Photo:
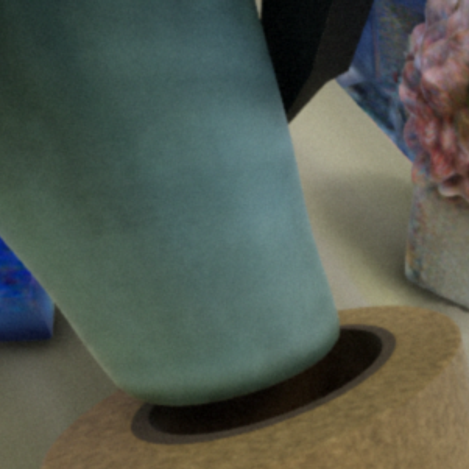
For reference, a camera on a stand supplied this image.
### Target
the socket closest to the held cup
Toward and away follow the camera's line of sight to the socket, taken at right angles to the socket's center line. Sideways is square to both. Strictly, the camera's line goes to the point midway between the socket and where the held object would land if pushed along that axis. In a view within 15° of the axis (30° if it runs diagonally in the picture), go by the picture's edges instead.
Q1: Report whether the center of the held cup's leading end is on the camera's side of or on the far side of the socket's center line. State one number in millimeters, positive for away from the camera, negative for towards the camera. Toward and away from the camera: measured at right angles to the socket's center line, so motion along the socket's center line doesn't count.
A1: +15.7
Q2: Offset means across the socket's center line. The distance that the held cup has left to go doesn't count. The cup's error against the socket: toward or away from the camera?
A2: Away
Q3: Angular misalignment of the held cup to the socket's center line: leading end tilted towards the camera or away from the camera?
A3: Away
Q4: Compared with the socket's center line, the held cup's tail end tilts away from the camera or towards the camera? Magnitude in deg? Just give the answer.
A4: 3° towards
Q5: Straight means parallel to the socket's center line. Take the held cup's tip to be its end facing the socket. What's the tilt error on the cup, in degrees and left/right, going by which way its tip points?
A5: 2° left
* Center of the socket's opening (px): (273, 372)
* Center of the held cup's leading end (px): (243, 359)
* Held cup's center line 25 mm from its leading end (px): (206, 283)
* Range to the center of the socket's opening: 17.7 cm
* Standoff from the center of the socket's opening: 2.7 mm
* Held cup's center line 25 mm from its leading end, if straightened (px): (202, 283)
